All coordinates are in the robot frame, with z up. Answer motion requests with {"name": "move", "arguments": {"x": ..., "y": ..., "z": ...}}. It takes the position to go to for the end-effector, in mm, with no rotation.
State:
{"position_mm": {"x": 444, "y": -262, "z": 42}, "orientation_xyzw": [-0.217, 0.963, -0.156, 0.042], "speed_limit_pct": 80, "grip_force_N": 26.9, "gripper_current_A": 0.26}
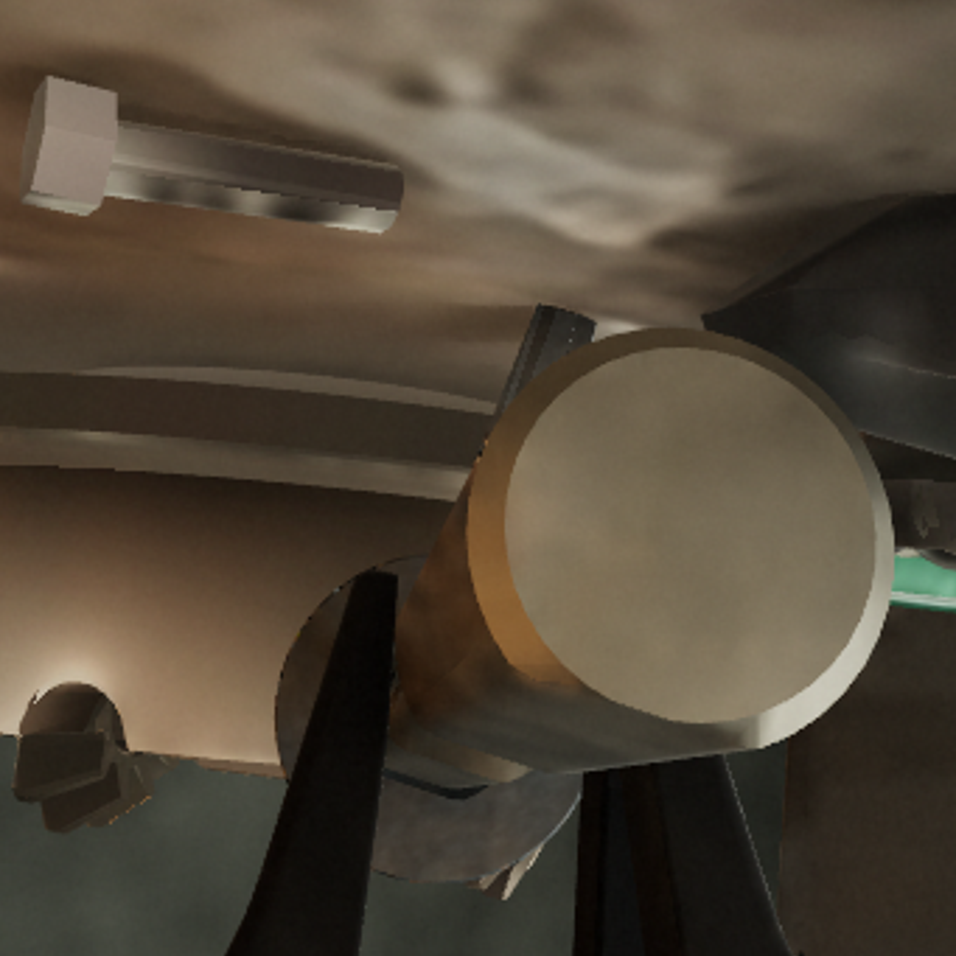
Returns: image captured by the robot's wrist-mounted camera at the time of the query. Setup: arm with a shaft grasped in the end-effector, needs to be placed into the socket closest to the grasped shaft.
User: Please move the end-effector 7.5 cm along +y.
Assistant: {"name": "move", "arguments": {"x": 444, "y": -187, "z": 42}}
